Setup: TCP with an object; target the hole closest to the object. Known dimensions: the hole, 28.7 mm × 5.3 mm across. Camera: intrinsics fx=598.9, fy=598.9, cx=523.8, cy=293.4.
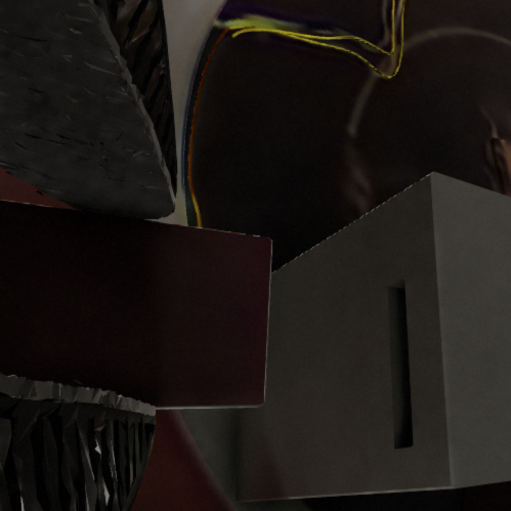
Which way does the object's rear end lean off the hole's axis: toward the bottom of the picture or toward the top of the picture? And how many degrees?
Down, 1°
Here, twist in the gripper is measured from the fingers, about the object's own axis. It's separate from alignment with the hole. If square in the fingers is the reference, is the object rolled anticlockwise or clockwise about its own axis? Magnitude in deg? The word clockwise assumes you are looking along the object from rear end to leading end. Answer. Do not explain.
Clockwise, 2°
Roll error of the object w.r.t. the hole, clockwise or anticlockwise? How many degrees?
Clockwise, 3°
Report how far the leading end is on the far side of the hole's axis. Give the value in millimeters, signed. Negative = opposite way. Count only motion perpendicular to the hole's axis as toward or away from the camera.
4.2
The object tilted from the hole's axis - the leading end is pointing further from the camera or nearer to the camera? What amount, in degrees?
Nearer, 8°
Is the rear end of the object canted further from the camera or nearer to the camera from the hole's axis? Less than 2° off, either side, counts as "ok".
Further
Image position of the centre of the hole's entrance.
(399, 361)
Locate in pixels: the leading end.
(267, 320)
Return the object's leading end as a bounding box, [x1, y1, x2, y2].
[261, 237, 273, 406]
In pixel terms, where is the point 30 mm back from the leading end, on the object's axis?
(8, 303)
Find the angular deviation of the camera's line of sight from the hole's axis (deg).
56°
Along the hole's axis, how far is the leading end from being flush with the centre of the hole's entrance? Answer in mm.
21.5 mm
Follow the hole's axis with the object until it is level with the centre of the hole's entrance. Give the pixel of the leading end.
(388, 331)
